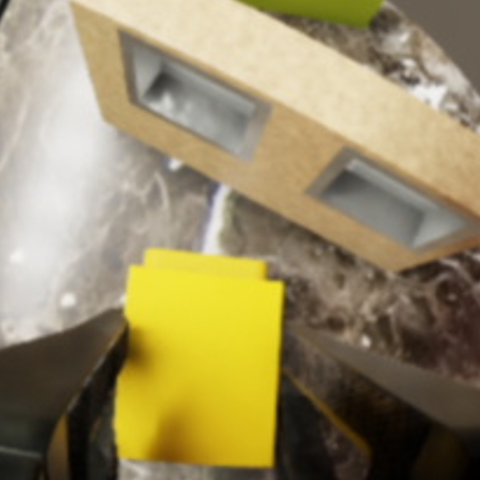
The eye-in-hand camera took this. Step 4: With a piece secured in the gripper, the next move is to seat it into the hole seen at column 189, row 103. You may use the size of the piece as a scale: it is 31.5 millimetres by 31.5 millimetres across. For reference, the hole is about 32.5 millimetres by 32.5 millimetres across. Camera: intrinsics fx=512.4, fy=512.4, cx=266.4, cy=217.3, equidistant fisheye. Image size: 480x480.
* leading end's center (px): (201, 267)
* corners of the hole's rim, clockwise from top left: (131, 43), (255, 105), (237, 153), (139, 102)
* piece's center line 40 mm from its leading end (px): (188, 440)
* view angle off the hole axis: 67.1 degrees
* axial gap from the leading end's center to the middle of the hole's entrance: 35 mm
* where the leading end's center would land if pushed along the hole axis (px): (268, 142)
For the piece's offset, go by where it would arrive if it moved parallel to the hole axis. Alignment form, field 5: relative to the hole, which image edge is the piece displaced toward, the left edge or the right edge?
Right edge
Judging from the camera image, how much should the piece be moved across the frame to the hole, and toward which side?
22 mm toward the left
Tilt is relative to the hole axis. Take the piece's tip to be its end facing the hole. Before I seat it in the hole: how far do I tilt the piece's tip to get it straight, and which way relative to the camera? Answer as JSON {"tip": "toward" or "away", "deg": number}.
{"tip": "toward", "deg": 7.8}
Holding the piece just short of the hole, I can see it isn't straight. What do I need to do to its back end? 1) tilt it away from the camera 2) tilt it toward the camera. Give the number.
1
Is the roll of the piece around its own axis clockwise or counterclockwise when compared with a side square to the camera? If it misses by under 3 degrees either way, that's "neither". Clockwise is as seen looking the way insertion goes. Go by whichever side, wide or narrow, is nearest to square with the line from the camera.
clockwise
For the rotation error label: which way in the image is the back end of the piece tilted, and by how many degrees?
Right, 21.3°
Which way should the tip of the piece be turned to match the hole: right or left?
Right
